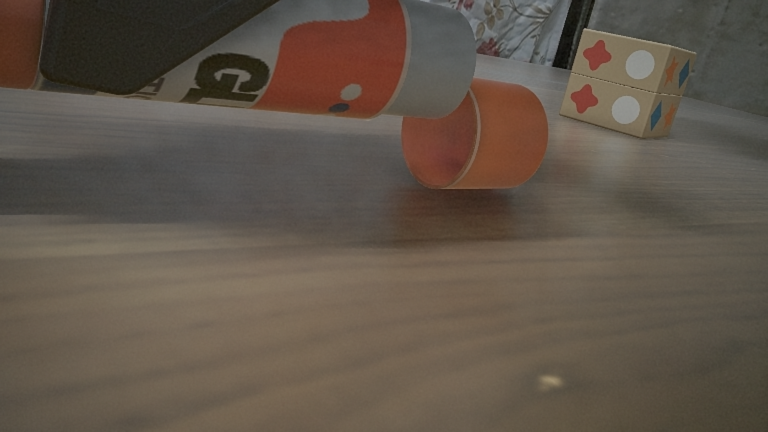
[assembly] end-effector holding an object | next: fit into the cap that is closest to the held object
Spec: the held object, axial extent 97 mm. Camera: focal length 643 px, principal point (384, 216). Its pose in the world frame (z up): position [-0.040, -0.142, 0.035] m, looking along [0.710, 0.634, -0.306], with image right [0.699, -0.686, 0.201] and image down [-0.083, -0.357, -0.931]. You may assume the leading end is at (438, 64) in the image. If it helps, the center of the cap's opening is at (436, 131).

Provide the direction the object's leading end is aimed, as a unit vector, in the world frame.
[0.99, -0.17, 0.00]

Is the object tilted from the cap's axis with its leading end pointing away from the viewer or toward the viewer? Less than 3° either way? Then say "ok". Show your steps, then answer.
Leading end at (438, 64)
30 mm back along its center line: (320, 44)
If it were straight, that would be at (320, 45)
The difference has a component of 0.1 px toward the viewer
At about 2.63 px/mm, that's 0.1 / 2.63 = 0.0 mm
Its rear end leans asin(0.0 / 30) = 0° that way
Answer: ok

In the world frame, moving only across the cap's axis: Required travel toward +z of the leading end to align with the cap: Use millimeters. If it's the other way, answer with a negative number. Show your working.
Move toward the bottom of the picture ≈ 15.0 mm, along [-0.02, -0.16, -0.99]
Move away from the viewer ≈ 5.4 mm, along [0.17, 0.97, -0.16]
z: 15.0 × -0.99 + 5.4 × -0.16 = -15.7 mm
Answer: -15.7

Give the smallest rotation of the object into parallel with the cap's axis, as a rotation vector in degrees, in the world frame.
[0, 0, 0]

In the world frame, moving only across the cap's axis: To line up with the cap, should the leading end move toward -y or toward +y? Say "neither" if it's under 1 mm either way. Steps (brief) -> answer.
Move toward the bottom of the picture ≈ 15.0 mm, along [-0.02, -0.16, -0.99]
Move away from the viewer ≈ 5.4 mm, along [0.17, 0.97, -0.16]
y: 15.0 × -0.16 + 5.4 × 0.97 = 2.8 mm
Answer: +y

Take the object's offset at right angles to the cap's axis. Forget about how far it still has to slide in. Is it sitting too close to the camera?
Yes

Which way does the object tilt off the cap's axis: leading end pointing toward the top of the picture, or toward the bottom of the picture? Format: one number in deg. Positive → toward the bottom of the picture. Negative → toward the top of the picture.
0
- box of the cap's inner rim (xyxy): [403, 76, 473, 184]
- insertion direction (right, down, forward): [0.81, -0.02, 0.59]
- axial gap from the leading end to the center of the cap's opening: 6.5 mm
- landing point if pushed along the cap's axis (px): (459, 67)
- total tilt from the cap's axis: 0°
